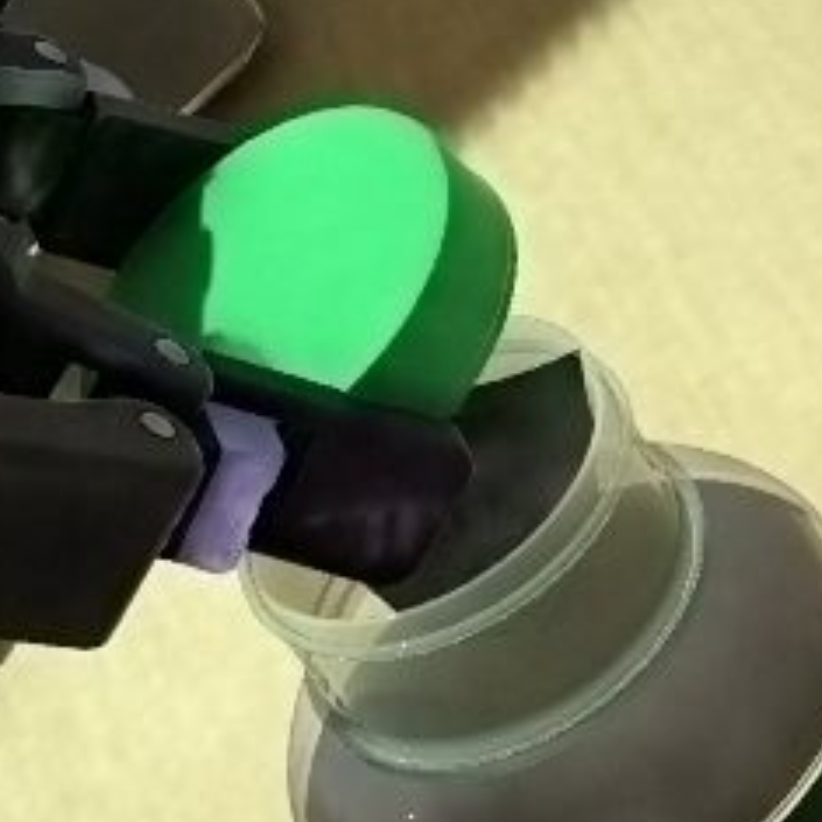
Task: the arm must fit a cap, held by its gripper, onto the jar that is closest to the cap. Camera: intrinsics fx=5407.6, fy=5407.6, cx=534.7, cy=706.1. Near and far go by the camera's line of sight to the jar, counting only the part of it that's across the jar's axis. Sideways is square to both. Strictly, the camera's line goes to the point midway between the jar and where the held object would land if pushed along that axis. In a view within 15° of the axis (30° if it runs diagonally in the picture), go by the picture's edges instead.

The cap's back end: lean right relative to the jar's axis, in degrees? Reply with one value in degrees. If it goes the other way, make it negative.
-9
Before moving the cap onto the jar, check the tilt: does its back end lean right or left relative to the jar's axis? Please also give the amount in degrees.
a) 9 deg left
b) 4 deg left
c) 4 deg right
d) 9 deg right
a
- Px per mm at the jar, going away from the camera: 5.0
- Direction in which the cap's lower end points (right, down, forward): [0.55, 0.54, 0.64]
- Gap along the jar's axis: 0.0067 m
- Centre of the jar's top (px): (416, 466)
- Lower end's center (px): (322, 350)
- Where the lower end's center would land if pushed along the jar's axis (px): (346, 385)
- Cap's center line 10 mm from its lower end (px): (276, 303)
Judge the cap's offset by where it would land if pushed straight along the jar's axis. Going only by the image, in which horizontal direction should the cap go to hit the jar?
Rightward
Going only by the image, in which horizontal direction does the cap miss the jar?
Leftward
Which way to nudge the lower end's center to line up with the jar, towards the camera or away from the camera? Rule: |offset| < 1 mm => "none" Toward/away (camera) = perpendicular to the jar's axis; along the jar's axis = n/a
Towards
